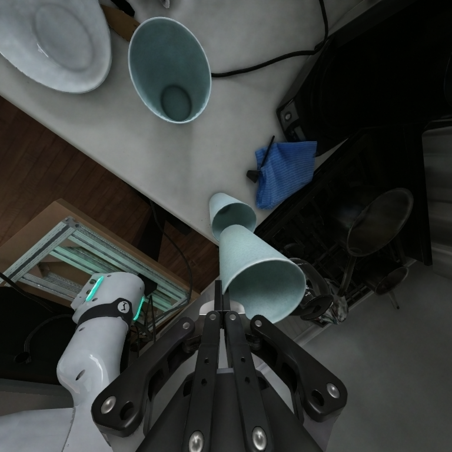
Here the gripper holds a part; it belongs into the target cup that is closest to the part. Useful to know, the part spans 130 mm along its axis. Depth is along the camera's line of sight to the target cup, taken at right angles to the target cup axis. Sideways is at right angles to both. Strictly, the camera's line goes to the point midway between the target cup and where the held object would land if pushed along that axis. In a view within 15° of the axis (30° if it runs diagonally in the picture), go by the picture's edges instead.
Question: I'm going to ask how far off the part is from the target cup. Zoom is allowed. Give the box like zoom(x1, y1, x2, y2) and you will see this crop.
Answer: zoom(120, 180, 300, 360)
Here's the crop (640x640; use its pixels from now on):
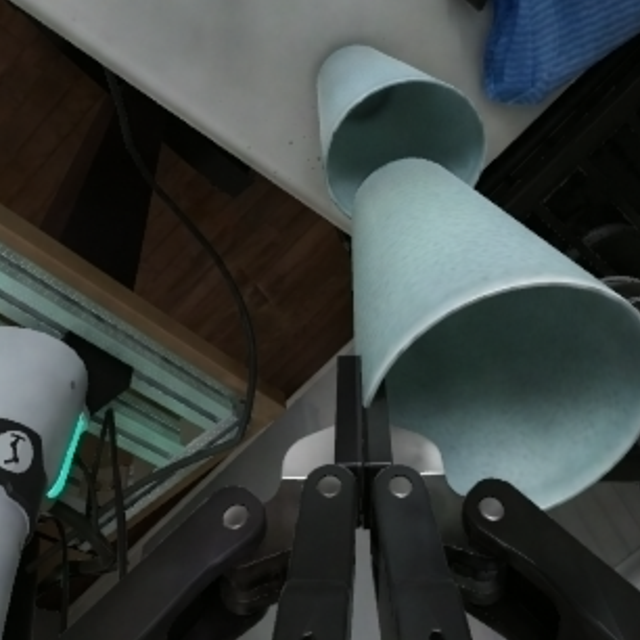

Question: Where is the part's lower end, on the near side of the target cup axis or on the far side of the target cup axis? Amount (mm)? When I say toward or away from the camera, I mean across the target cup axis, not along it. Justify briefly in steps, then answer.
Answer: Leading end at (406, 209), target cup at (408, 161)
Gap along the axis ≈ 21.1 mm
Pushed straight in, it lands at (394, 188)
Its miss has a component of 16.2 px to the far side
Scale that way ≈ 1.6 px/mm
Offset = 16.2 / 1.6 = 10.1 mm
Final answer: Far side, 10.1 mm

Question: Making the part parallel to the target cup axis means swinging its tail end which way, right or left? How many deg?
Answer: Right, 1°

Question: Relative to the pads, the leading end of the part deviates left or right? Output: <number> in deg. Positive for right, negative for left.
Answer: -8

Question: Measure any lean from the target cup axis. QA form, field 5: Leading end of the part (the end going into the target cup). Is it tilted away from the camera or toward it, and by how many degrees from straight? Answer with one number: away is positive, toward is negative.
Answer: 6°
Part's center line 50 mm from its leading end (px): (435, 263)
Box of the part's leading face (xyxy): [351, 157, 459, 257]
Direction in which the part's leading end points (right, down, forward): [-0.18, -0.37, 0.91]
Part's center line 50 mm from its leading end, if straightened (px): (442, 271)
